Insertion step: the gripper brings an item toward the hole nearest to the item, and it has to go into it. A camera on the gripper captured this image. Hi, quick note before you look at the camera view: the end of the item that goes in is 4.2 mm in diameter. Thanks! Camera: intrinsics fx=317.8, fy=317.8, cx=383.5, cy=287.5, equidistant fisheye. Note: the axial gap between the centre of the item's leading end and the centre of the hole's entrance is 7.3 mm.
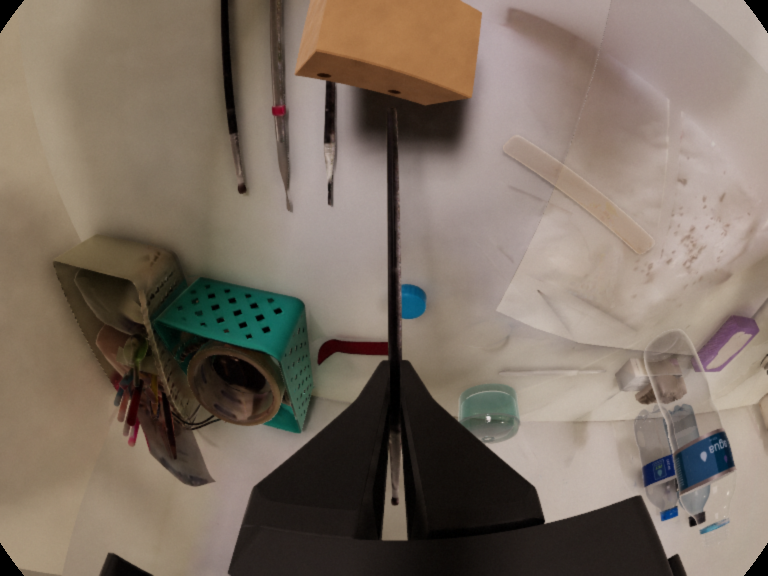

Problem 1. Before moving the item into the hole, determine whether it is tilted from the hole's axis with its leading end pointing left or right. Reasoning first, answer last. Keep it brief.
Leading end at [391, 107]
50 mm back along its center line: [393, 238]
If it were straight, that would be at [372, 234]
The difference has a component of 20.2 px right
At about 2.7 px/mm, that's 20.2 / 2.7 = 7.5 mm
Its tail end leans asin(7.5 / 50) = 9° that way, so its leading end points left
Final answer: Left

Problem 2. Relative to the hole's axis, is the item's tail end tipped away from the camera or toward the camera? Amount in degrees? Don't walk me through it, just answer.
Toward, 14 degrees

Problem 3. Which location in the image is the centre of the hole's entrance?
[394, 91]

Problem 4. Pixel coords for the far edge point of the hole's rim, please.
[393, 93]

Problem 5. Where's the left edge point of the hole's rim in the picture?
[387, 90]

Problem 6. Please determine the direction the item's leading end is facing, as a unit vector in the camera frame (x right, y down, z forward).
[-0.01, -0.99, -0.10]

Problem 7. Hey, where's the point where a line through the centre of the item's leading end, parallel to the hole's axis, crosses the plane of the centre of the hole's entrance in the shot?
[394, 90]

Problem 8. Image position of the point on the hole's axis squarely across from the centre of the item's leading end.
[391, 109]
